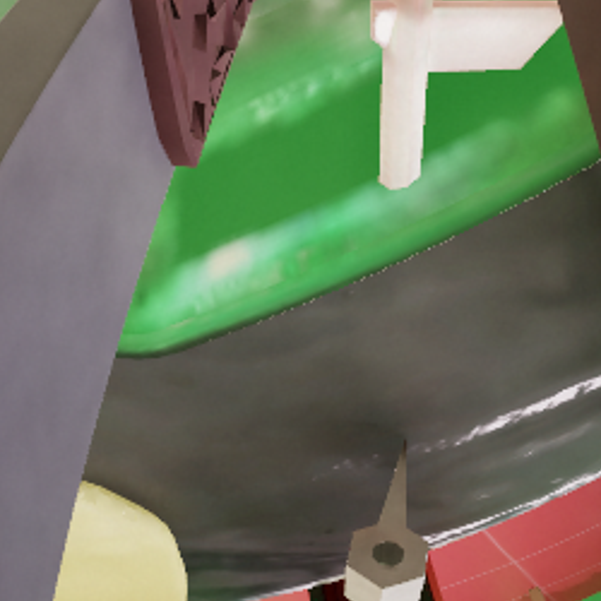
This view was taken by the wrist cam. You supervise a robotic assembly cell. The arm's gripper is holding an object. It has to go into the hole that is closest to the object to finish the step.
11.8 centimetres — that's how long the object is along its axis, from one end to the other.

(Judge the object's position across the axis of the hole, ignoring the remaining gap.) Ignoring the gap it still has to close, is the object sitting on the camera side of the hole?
No
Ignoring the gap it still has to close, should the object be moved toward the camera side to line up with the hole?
Yes
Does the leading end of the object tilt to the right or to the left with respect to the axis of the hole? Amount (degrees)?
1° right
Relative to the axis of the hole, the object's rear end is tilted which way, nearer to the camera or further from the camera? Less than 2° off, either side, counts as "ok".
ok
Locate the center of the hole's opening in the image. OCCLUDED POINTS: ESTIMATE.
(388, 553)
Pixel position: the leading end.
(399, 181)
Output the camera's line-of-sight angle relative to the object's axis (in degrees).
57
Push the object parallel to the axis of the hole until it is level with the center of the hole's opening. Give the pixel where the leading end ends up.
(367, 537)
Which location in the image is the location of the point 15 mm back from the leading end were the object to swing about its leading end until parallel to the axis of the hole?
(407, 97)
